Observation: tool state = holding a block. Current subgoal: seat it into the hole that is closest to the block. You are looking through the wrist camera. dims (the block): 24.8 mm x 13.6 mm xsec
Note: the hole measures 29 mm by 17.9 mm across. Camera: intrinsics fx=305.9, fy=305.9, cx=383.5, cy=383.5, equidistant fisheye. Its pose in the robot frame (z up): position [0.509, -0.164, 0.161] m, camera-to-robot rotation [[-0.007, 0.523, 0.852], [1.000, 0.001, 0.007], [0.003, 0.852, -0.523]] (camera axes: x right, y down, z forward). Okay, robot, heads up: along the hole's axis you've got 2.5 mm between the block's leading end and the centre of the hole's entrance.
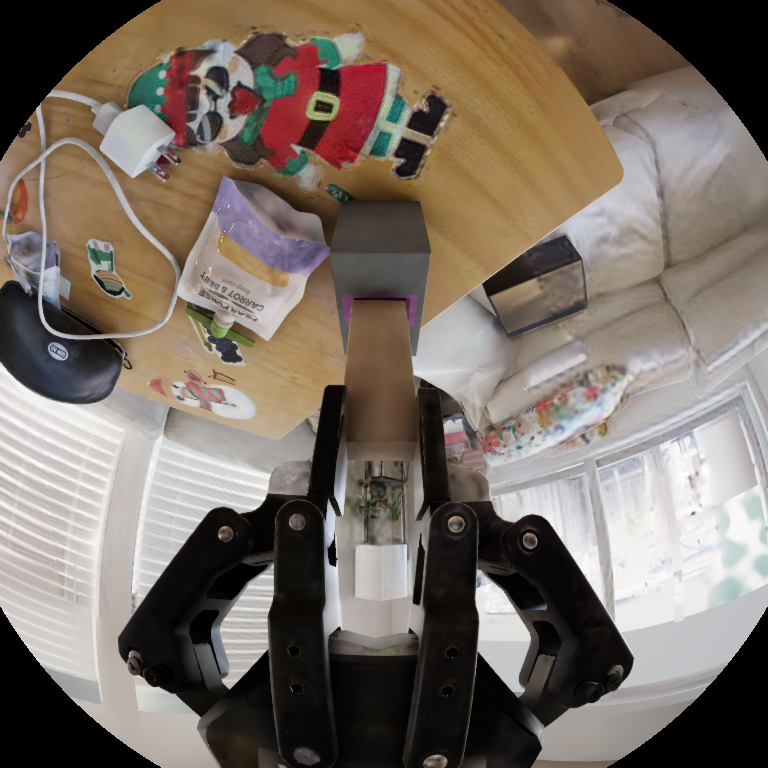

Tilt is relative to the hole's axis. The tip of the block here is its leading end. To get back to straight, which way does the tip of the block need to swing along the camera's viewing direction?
Toward the camera
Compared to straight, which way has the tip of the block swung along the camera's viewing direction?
Away from the camera
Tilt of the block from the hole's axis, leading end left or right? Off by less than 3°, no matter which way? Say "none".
none
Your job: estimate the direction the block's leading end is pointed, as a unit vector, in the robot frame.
[0.16, -0.01, -0.99]
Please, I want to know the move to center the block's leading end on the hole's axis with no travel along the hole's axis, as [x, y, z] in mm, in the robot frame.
[2.1, 0.6, 0.0]
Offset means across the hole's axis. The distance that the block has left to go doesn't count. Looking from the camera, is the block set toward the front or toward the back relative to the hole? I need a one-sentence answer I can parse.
It is set toward the front.
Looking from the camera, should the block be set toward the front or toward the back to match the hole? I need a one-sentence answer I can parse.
It should be set toward the back.
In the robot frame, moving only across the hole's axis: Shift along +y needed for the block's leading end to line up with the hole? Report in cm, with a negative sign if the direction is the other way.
+0.1
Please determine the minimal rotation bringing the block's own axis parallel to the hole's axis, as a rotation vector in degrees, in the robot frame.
[1, 9, 0]
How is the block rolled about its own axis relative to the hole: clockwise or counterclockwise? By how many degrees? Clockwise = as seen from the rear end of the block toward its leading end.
clockwise, 2°
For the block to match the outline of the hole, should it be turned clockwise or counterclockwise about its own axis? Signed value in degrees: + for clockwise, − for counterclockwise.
-2
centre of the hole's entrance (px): (379, 311)
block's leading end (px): (378, 311)
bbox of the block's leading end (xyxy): [352, 299, 405, 323]
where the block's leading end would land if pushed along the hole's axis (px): (378, 308)
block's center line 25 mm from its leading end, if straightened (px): (378, 352)
